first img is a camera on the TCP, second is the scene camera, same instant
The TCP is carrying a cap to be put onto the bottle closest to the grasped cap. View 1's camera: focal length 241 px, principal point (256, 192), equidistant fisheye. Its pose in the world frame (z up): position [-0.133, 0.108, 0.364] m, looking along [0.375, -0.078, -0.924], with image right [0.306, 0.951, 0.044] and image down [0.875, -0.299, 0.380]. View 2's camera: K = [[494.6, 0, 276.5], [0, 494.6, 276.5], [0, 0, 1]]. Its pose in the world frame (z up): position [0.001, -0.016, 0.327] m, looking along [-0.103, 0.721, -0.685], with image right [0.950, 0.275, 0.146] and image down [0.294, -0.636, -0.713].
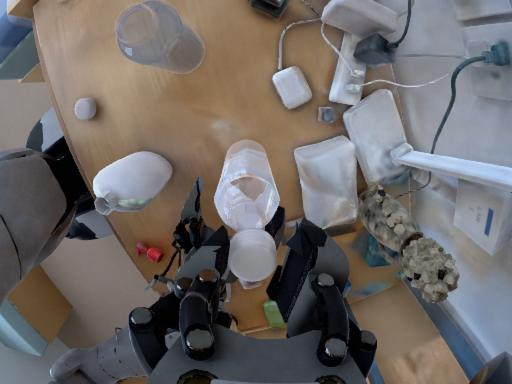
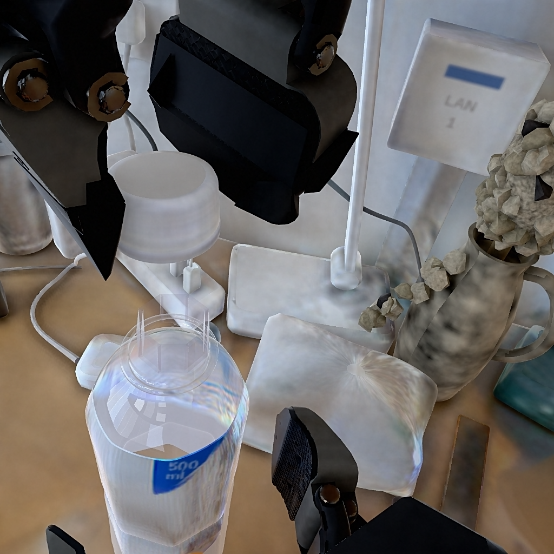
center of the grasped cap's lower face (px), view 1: (252, 248)
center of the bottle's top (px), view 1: (250, 224)
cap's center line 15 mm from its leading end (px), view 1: (252, 261)
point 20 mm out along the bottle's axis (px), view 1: (251, 239)
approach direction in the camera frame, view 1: [-0.04, -0.38, 0.92]
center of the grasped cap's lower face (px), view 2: (166, 229)
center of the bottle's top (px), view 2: (173, 319)
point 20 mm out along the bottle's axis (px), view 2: (174, 275)
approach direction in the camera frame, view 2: [-0.15, 0.71, 0.69]
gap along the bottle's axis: 35.3 mm
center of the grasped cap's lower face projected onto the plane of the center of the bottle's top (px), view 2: (167, 313)
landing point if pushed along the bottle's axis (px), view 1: (250, 221)

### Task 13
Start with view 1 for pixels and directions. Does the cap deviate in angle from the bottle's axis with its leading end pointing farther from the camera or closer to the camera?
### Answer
farther

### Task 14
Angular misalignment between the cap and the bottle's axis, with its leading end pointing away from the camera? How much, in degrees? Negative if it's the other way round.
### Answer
5

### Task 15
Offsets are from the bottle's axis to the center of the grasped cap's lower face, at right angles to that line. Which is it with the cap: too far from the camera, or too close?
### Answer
Too close to the camera, 3.1 mm.

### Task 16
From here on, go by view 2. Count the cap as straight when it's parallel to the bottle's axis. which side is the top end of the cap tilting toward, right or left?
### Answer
left

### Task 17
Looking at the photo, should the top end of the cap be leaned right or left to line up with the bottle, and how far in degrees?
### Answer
Right, 4°
